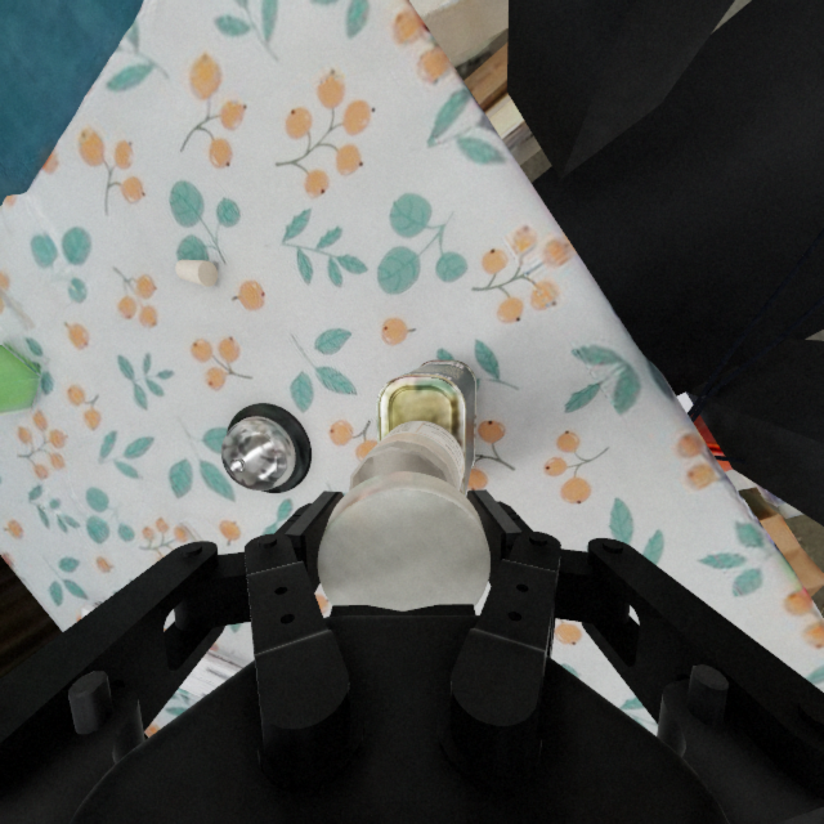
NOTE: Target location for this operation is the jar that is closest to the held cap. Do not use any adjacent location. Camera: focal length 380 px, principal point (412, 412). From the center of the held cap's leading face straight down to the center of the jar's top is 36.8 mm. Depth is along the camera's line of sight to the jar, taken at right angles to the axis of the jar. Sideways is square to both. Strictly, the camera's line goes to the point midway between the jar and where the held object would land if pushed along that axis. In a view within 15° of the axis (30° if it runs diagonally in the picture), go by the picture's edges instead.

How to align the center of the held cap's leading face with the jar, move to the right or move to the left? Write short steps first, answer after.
Leading end at (404, 545), jar at (399, 499)
Gap along the axis ≈ 36.8 mm
Pushed straight on, it lands at (425, 498)
Its miss has a component of 22.8 px to the right
Scale that way ≈ 2.28 px/mm
Offset = 22.8 / 2.28 = 10.0 mm
So: Left

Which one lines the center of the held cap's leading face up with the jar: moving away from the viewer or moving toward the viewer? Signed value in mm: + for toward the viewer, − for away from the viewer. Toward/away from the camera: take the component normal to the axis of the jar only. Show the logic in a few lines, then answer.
Leading end at (404, 545), jar at (399, 499)
Gap along the axis ≈ 36.8 mm
Pushed straight on, it lands at (425, 498)
Its miss has a component of 13.3 px toward the viewer
Scale that way ≈ 2.03 px/mm
Offset = 13.3 / 2.03 = 6.6 mm
So: -6.6
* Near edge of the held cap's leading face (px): (438, 477)
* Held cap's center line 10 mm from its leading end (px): (404, 563)
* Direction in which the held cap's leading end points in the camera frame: [-0.01, -0.25, 0.97]
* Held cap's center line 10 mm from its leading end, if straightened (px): (397, 562)
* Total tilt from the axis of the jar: 14°
